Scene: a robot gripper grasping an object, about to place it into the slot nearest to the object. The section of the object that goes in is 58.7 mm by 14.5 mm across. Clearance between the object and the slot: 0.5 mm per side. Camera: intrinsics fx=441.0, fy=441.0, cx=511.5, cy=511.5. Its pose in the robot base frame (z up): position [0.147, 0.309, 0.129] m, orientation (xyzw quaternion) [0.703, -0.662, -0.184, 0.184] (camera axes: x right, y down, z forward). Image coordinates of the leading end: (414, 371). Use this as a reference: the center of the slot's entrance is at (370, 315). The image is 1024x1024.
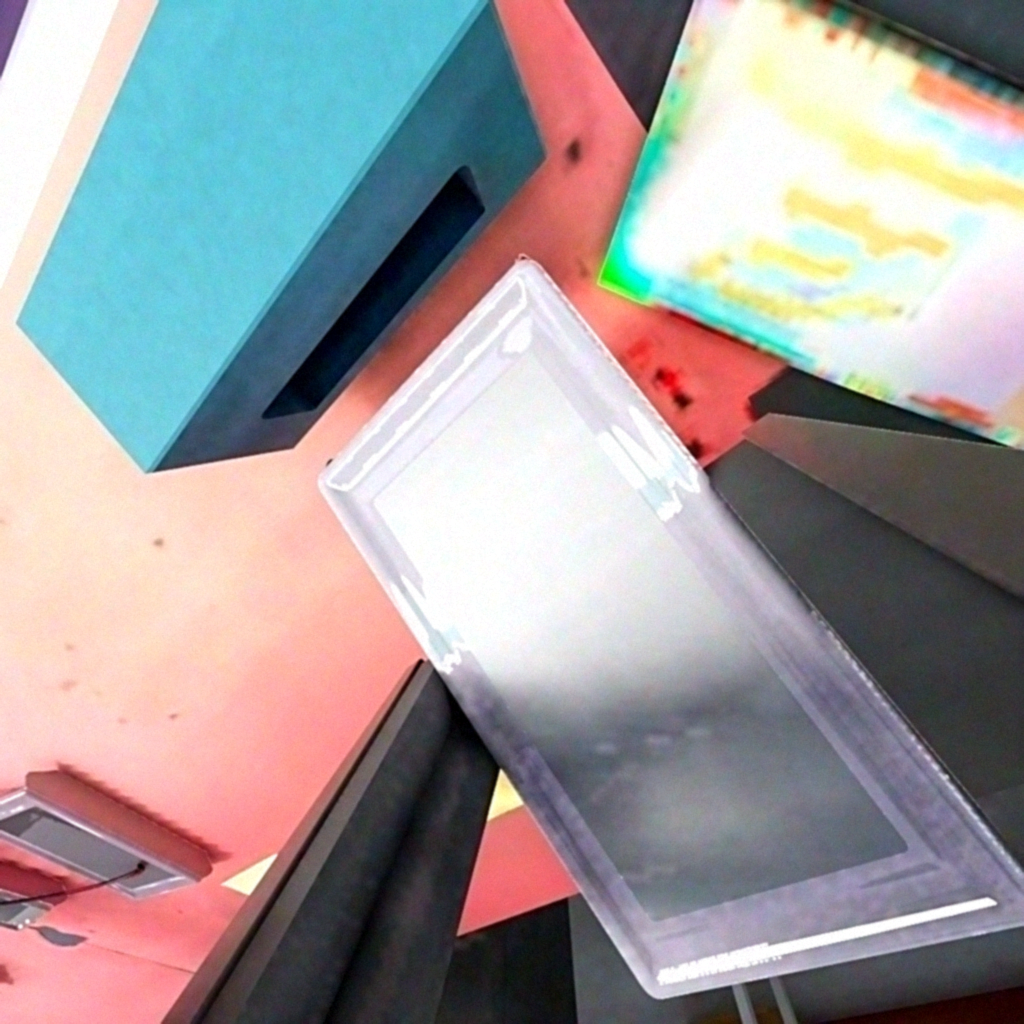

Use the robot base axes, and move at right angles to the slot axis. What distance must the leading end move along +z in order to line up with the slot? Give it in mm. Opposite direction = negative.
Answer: -0.3
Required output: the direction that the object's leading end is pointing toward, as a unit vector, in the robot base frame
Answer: [0.60, 0.62, -0.51]
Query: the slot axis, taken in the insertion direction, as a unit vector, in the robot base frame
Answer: [0.65, 0.68, -0.34]
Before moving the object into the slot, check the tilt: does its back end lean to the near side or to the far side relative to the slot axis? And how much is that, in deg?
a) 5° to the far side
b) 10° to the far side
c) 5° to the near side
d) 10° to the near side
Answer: d
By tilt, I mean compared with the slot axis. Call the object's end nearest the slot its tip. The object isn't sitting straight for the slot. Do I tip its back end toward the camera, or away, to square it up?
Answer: Away
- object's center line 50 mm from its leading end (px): (568, 587)
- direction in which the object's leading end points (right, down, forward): [-0.58, -0.81, 0.13]
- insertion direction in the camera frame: [-0.63, -0.77, -0.04]
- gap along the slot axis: 13.5 mm
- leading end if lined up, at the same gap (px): (416, 370)
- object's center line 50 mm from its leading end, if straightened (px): (578, 571)
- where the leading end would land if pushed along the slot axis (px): (368, 315)
